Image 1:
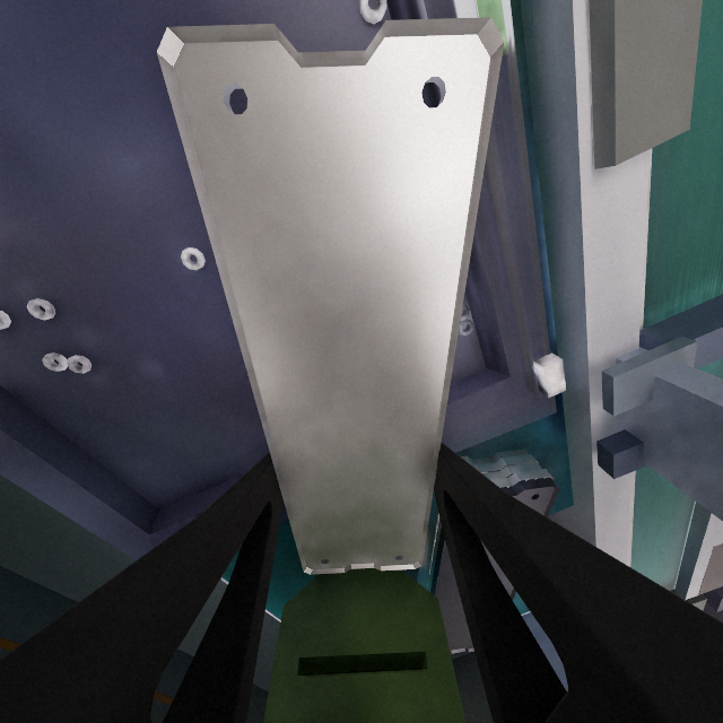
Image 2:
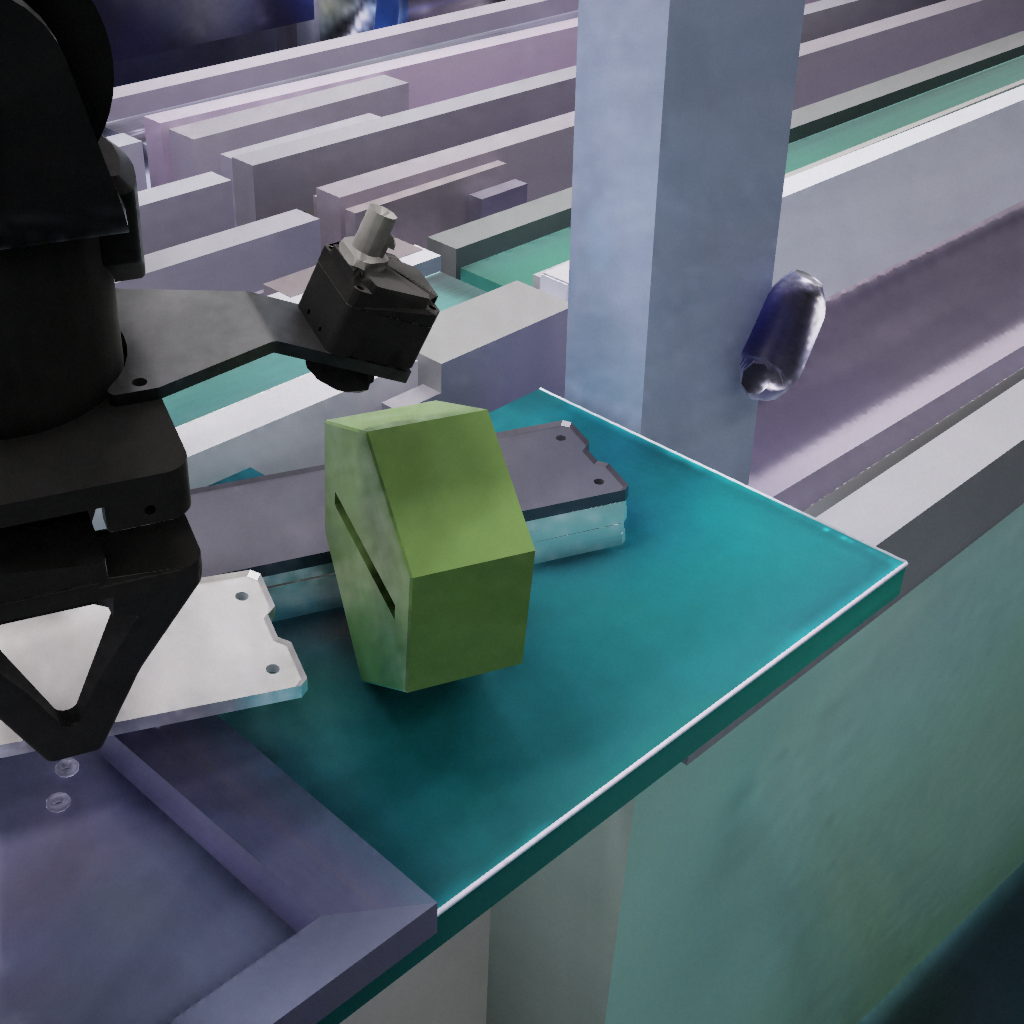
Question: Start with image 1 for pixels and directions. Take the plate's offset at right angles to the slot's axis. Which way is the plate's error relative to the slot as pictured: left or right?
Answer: Right
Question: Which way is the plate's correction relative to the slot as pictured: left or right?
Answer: Left
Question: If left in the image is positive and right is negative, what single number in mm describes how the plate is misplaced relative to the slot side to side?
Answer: -2.3 mm
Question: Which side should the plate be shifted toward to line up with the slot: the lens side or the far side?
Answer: the lens side
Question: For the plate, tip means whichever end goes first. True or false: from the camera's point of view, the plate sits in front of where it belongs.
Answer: False
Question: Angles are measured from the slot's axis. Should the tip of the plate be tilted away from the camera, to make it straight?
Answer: No
